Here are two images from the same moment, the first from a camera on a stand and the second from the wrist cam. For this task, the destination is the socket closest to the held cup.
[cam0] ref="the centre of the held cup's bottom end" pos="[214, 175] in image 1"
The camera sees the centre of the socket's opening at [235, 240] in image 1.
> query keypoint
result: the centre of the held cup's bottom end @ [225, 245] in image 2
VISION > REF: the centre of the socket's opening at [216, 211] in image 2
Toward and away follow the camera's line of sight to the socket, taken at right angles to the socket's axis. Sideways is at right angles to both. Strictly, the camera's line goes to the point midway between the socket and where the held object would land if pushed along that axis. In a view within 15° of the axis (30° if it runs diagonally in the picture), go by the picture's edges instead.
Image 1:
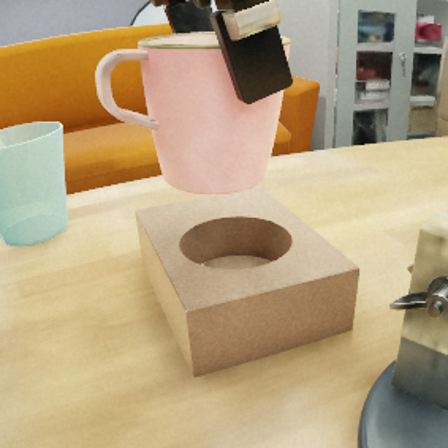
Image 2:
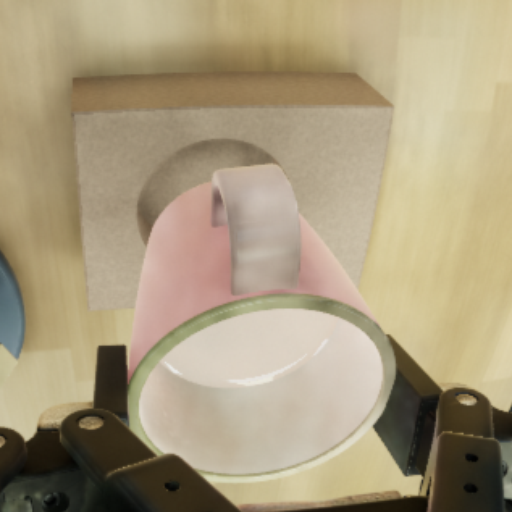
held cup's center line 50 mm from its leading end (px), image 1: [214, 73]
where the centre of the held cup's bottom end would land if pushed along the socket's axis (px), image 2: [204, 186]
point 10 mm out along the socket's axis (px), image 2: [221, 225]
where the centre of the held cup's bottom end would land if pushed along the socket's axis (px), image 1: [218, 248]
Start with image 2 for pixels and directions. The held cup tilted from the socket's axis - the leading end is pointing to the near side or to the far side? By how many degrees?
0°
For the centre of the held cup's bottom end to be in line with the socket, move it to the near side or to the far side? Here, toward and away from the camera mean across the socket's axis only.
far side
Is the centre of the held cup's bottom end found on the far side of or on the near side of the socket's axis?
near side
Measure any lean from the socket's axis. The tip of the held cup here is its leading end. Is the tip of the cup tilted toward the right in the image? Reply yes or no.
yes
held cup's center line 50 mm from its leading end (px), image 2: [253, 357]
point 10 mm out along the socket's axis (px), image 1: [234, 223]
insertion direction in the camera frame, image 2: [-0.04, -0.61, 0.79]
